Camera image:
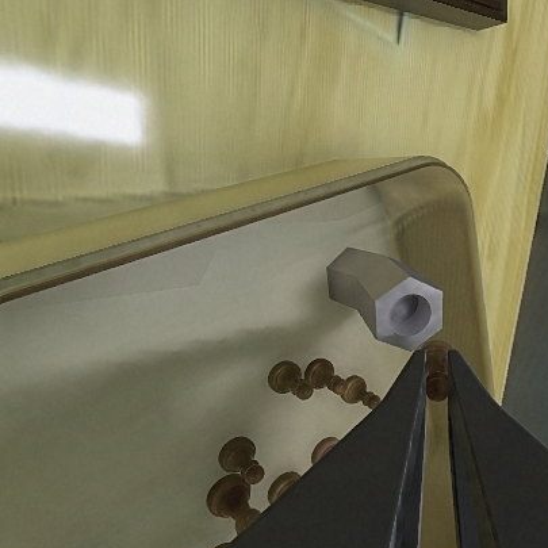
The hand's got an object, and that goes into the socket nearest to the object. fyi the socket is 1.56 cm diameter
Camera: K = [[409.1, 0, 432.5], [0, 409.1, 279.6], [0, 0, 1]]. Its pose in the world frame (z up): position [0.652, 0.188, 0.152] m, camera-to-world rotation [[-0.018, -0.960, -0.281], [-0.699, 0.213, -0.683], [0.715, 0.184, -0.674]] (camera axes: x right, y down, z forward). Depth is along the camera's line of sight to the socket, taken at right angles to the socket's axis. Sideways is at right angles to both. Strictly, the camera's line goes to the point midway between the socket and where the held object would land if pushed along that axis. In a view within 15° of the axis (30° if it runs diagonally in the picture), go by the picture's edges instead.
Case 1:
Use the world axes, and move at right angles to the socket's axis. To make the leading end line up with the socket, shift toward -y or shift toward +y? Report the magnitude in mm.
3 mm +y
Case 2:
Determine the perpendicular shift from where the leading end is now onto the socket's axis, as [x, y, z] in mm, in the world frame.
[8.6, 2.6, -0.7]
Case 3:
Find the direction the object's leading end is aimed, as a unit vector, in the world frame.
[0.05, -0.72, -0.69]
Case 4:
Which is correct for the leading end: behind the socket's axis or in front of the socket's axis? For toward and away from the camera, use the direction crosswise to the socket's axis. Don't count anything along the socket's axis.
behind
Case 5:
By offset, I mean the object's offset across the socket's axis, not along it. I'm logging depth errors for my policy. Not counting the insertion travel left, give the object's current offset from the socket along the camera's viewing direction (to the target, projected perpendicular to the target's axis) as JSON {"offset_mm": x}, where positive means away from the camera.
{"offset_mm": 9}
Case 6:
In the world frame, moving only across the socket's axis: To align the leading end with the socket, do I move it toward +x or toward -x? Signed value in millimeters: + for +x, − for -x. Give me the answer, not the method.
9
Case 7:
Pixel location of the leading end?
(436, 357)
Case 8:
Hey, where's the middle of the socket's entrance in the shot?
(410, 315)
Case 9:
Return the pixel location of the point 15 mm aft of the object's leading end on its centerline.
(436, 384)
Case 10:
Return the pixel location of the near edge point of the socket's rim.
(397, 300)
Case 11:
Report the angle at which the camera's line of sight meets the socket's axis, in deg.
30
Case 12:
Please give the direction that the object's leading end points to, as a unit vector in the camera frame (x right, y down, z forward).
[0.01, -0.33, 0.94]
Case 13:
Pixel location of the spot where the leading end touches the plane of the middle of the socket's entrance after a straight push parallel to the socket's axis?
(418, 336)
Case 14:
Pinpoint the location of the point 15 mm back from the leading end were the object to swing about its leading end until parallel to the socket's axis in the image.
(457, 381)
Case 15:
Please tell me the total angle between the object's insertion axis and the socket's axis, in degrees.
23
